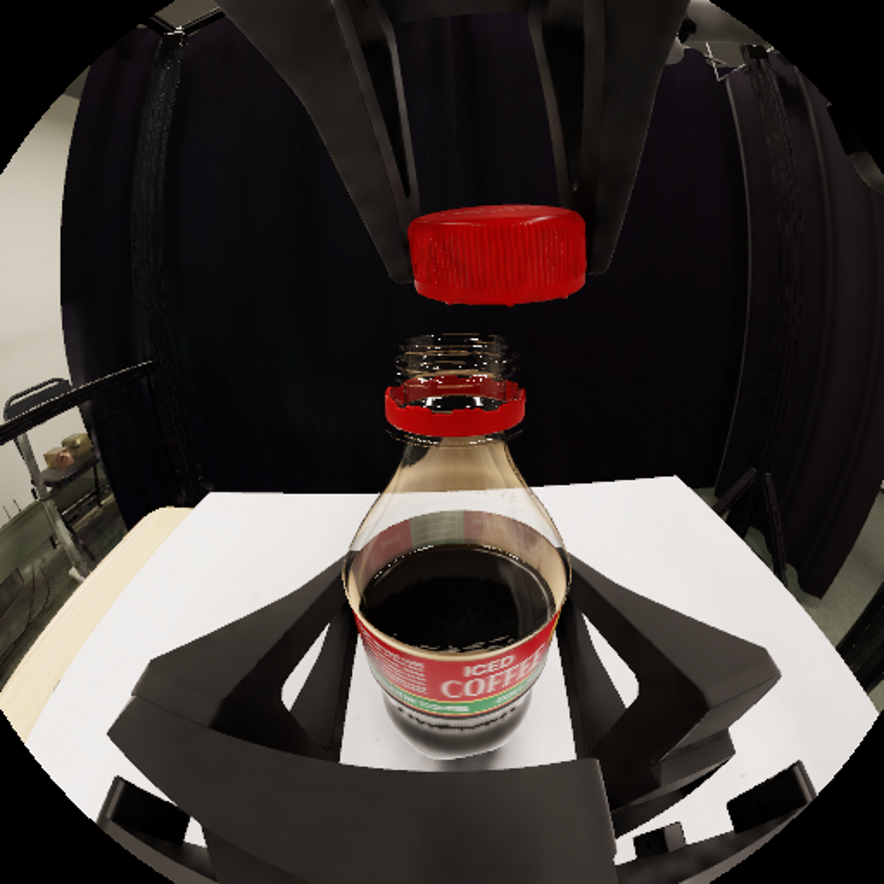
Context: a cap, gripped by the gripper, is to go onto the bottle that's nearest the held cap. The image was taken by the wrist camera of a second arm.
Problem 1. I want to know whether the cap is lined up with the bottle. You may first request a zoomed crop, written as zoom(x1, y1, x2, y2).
zoom(330, 70, 760, 500)
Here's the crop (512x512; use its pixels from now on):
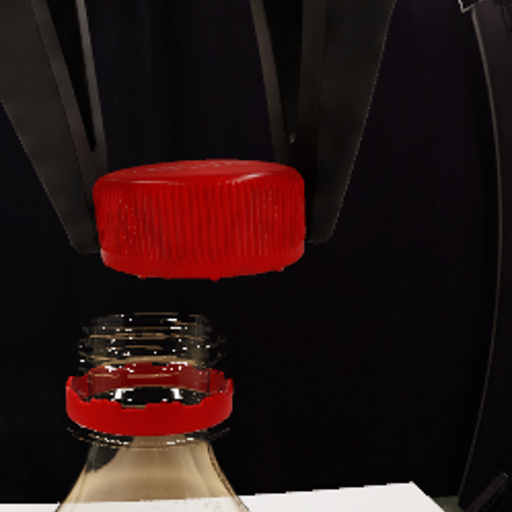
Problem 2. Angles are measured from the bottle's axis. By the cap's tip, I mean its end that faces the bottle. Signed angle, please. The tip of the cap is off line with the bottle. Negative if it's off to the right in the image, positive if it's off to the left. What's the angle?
-4°
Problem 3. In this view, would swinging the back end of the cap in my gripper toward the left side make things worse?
Yes
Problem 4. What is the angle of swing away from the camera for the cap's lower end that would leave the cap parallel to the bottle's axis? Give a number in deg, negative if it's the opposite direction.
-18
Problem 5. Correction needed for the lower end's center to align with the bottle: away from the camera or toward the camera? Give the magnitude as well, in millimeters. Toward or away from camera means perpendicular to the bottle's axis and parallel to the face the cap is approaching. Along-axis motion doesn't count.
Hard to tell from this view: somewhere between 1 mm away and 13 mm away. I'd look again from closer, or from another side.
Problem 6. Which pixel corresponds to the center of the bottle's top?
[147, 318]
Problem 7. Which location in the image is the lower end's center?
[202, 248]
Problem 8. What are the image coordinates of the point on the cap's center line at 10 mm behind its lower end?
[197, 183]
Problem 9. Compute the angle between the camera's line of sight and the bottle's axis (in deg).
83°
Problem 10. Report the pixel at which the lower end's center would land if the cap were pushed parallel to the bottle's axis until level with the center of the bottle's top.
[202, 325]
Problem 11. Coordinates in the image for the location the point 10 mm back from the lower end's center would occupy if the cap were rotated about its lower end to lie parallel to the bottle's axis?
[201, 184]
